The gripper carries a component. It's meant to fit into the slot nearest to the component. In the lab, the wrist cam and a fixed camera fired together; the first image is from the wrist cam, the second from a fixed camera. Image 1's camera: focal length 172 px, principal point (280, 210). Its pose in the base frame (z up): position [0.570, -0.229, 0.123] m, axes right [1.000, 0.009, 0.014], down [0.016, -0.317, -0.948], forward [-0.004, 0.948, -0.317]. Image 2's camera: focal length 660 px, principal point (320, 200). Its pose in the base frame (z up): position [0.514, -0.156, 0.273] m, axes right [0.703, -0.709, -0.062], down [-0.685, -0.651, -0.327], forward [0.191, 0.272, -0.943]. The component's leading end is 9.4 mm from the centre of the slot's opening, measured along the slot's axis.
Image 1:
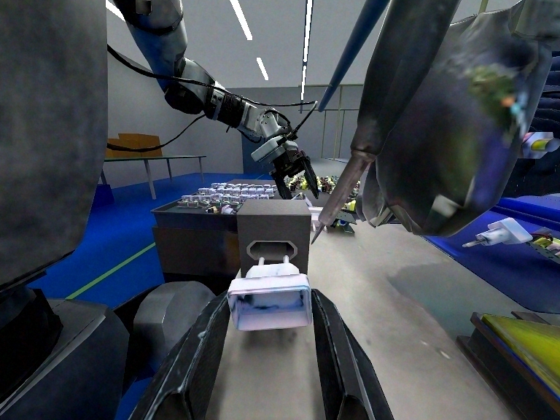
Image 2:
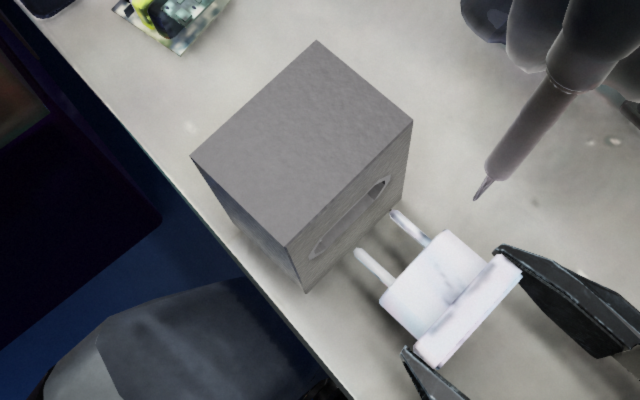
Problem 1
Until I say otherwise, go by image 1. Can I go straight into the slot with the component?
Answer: No. Shift the component 2 mm to the left. Then push it straight in.

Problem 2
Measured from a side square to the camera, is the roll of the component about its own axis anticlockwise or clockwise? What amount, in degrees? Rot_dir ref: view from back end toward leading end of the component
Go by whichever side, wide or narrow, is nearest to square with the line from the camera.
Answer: anticlockwise, 9.2 degrees

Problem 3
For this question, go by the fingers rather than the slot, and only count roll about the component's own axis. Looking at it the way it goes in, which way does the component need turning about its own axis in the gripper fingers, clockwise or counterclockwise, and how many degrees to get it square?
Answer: 7.9° clockwise

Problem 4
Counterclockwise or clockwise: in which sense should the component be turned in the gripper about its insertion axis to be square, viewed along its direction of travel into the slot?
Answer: Clockwise
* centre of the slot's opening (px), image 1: (272, 250)
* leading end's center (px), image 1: (273, 257)
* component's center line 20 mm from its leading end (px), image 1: (272, 274)
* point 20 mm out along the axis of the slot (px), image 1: (270, 265)
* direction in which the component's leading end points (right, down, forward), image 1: [0.00, -0.32, 0.95]
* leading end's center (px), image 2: (373, 230)
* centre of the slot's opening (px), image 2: (350, 217)
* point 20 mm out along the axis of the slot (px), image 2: (391, 254)
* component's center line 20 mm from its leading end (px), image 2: (415, 268)
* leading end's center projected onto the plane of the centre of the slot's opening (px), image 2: (354, 213)
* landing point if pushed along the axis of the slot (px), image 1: (274, 250)
